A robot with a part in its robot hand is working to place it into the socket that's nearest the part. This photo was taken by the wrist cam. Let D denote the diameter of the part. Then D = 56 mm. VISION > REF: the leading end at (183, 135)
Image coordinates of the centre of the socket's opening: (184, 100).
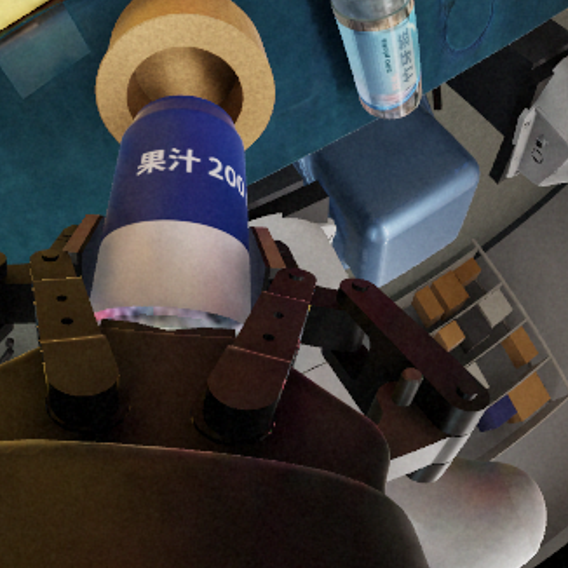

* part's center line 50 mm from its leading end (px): (176, 225)
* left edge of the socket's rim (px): (126, 97)
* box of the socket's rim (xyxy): [126, 46, 243, 146]
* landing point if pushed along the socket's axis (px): (184, 119)
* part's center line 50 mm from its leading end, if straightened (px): (178, 212)
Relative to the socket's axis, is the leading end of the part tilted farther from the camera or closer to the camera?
closer
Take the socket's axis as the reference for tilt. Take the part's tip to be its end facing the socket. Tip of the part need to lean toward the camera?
No
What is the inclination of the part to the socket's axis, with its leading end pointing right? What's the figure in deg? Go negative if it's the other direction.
1
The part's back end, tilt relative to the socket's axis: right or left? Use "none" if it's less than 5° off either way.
none
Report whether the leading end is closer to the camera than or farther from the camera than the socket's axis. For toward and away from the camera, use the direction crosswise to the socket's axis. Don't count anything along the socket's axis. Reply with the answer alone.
farther
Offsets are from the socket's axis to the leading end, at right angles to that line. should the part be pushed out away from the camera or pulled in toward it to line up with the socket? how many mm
pulled in toward the camera, 11.0 mm
